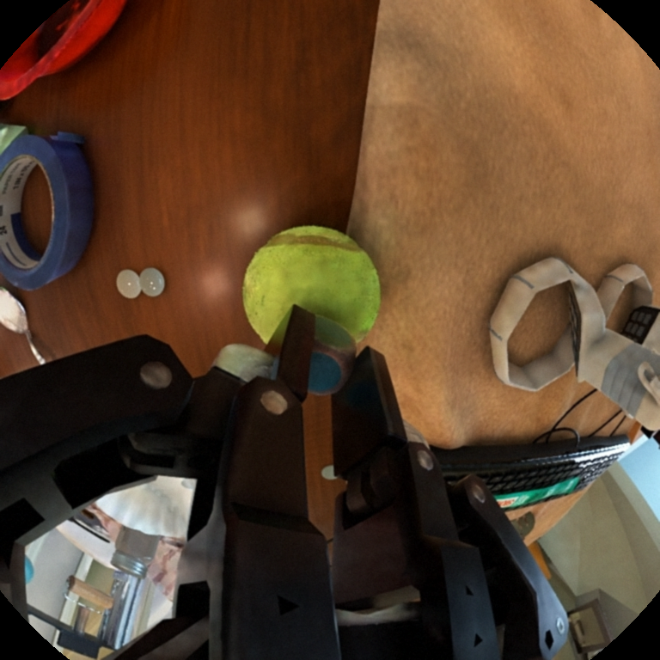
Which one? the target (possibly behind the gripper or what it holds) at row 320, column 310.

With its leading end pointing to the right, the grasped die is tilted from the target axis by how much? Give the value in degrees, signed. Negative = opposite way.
-0.7
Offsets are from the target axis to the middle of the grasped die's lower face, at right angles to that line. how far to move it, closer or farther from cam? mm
closer, 5 mm
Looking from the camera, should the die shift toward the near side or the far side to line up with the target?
Near side
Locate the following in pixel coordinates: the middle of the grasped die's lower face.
(319, 339)
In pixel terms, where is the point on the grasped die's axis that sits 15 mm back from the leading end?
(320, 361)
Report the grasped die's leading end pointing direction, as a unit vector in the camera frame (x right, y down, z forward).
[-0.04, -0.45, 0.89]
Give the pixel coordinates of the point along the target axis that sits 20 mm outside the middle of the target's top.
(309, 347)
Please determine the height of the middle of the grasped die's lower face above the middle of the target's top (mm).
5 mm
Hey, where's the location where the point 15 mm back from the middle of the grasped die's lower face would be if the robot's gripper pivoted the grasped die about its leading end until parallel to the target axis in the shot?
(319, 361)
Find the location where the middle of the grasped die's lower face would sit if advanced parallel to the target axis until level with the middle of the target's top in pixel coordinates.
(319, 332)
